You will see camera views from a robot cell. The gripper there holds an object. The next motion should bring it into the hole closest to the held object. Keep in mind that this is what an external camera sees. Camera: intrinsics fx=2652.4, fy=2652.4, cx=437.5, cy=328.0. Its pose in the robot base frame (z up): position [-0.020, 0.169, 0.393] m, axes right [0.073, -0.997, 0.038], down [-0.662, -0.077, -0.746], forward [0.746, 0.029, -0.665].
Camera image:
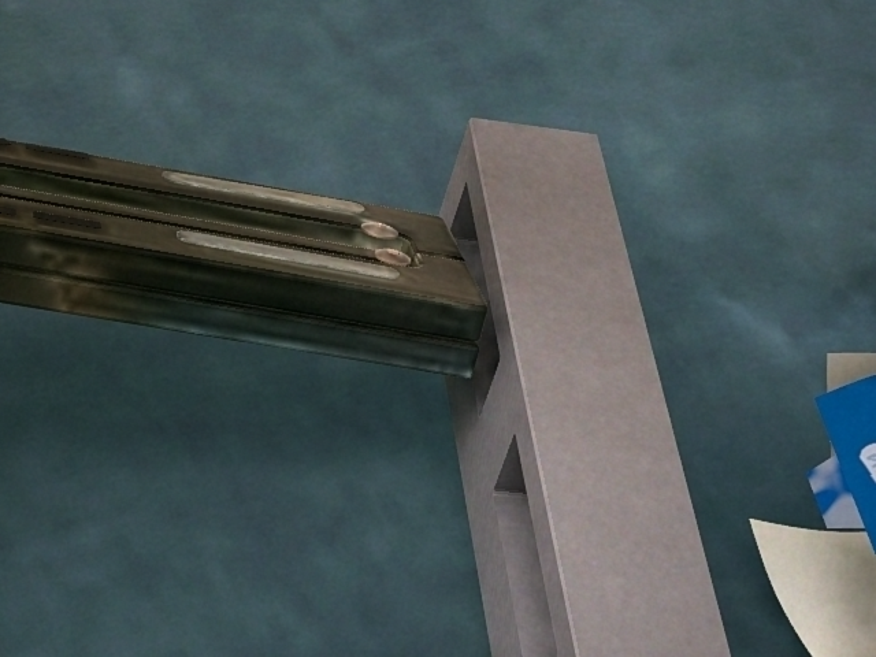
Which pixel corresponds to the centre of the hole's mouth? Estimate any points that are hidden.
(472, 295)
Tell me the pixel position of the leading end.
(458, 295)
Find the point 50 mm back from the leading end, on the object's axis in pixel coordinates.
(222, 254)
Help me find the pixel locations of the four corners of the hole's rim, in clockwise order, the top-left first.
(466, 180), (500, 358), (479, 418), (447, 239)
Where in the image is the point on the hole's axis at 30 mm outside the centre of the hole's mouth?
(332, 279)
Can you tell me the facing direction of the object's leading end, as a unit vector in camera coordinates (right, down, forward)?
[0.96, 0.16, 0.23]
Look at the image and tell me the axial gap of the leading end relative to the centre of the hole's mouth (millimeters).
3.1 mm
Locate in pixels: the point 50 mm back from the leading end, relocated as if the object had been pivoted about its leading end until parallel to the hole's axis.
(221, 267)
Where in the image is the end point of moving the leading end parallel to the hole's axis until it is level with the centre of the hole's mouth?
(472, 296)
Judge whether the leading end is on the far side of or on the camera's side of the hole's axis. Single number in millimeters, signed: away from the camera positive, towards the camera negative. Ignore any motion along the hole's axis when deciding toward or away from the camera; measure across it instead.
-0.3
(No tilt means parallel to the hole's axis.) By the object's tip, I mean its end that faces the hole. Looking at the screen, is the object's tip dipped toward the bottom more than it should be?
Yes
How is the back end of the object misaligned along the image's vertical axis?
Tilted up
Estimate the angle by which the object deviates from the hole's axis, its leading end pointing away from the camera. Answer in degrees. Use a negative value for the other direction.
-1
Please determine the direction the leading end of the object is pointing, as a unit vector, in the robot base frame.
[0.14, -0.96, -0.24]
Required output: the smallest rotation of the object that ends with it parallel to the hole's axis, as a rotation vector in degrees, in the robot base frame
[-2, -1, 2]
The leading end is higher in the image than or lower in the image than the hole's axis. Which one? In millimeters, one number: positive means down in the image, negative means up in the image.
0.2
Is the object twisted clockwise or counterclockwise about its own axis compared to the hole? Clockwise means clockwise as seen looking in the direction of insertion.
counterclockwise
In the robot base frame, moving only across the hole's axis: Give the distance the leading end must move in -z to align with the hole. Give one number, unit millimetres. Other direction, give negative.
0.0
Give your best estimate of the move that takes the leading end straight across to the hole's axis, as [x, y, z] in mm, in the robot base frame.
[0.3, 0.1, 0.0]
